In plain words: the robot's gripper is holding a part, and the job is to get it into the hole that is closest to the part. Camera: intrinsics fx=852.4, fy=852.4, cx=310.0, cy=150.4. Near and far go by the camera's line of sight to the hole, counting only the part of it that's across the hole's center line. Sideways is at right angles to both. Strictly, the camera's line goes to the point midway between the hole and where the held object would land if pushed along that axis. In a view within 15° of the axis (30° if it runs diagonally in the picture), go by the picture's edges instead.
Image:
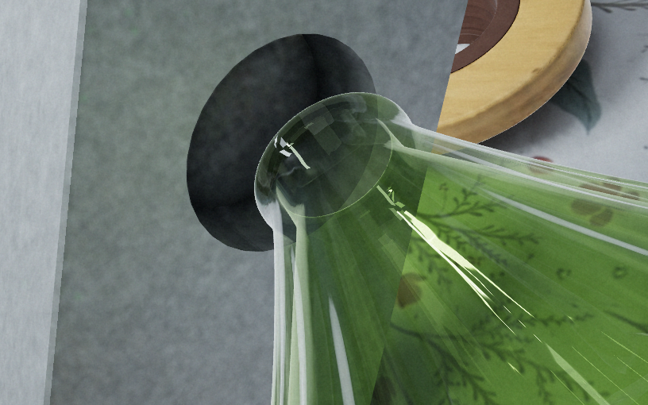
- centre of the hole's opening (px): (289, 146)
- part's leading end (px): (332, 163)
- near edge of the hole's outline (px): (208, 97)
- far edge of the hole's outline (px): (355, 187)
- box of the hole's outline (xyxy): [186, 33, 377, 251]
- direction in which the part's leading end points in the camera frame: [-0.42, -0.57, 0.71]
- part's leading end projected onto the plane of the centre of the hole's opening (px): (313, 151)

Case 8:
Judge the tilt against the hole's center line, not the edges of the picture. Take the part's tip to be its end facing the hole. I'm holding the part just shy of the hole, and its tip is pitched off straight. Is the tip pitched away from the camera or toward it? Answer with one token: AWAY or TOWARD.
AWAY

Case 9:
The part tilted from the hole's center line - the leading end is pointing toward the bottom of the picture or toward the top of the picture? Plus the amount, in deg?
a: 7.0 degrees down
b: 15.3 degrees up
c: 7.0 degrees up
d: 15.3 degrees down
b

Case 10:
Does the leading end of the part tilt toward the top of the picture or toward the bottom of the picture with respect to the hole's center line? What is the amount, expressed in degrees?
15.3 degrees up

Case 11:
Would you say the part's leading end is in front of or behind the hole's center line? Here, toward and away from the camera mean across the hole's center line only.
behind

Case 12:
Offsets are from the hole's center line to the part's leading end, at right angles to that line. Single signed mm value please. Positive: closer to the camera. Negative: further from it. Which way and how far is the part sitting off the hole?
-6
